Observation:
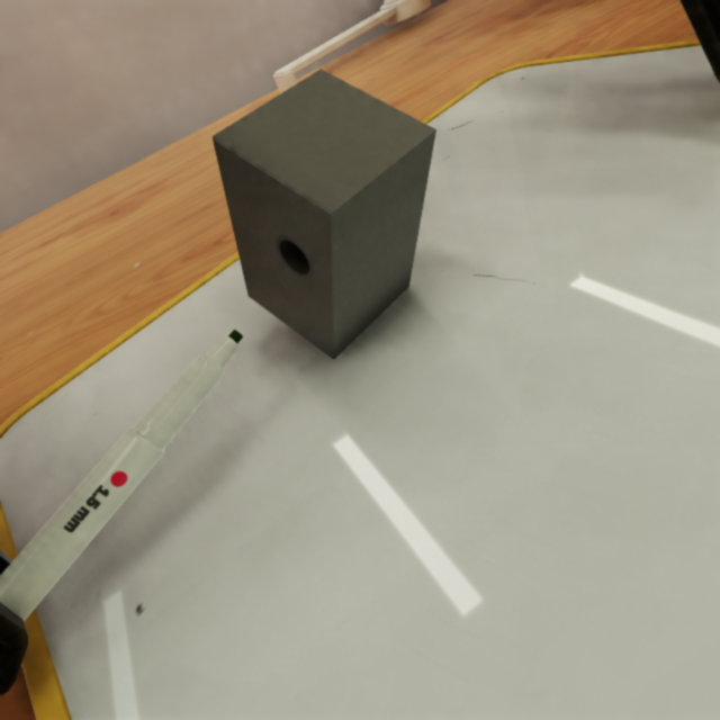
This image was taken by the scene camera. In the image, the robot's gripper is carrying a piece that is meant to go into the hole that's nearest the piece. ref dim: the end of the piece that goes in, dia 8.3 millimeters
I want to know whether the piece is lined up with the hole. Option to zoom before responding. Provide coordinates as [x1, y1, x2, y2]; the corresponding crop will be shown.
[80, 210, 340, 470]
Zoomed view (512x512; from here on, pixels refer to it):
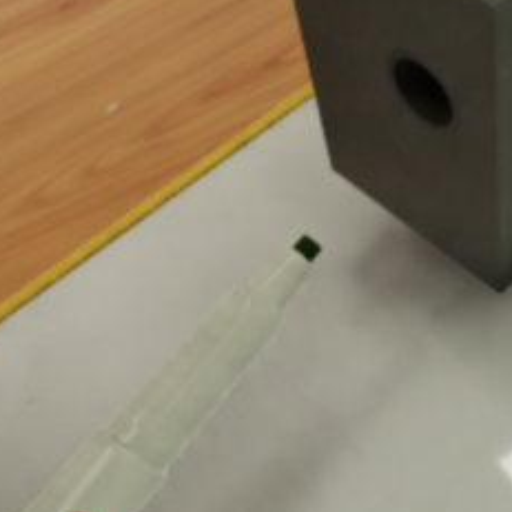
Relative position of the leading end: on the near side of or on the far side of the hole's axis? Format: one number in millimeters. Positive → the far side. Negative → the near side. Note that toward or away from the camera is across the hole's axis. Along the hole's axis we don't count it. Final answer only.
2.9
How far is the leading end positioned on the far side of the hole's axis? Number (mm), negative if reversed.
2.9
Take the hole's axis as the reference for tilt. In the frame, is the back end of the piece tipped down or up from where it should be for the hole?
down
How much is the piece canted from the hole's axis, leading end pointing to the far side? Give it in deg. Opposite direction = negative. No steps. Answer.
-6
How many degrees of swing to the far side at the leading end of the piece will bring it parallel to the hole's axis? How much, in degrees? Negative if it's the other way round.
6
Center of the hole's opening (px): (422, 93)
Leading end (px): (312, 242)
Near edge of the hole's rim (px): (436, 80)
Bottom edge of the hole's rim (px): (448, 124)
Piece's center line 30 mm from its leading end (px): (149, 432)
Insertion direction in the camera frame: [0.64, -0.64, 0.42]
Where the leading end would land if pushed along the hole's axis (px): (442, 132)
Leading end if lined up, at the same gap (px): (287, 203)
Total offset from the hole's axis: 6.3 mm
